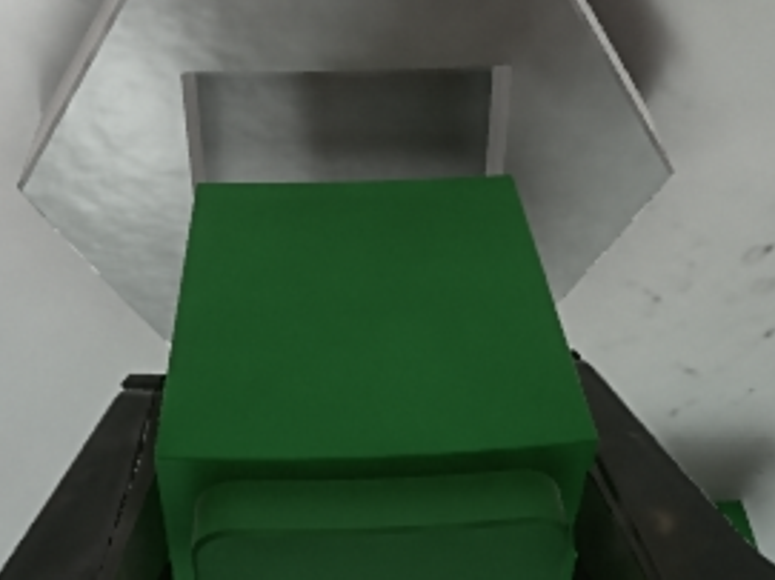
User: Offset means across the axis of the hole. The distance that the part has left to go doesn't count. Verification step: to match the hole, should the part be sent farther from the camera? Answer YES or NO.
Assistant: NO
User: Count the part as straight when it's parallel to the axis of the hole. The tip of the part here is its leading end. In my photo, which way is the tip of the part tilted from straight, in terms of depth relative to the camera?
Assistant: Away from the camera
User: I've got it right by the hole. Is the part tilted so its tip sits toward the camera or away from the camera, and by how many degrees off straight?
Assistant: Tip away from the camera, 7°
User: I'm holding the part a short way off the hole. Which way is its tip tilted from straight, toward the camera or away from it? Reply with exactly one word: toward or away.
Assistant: away
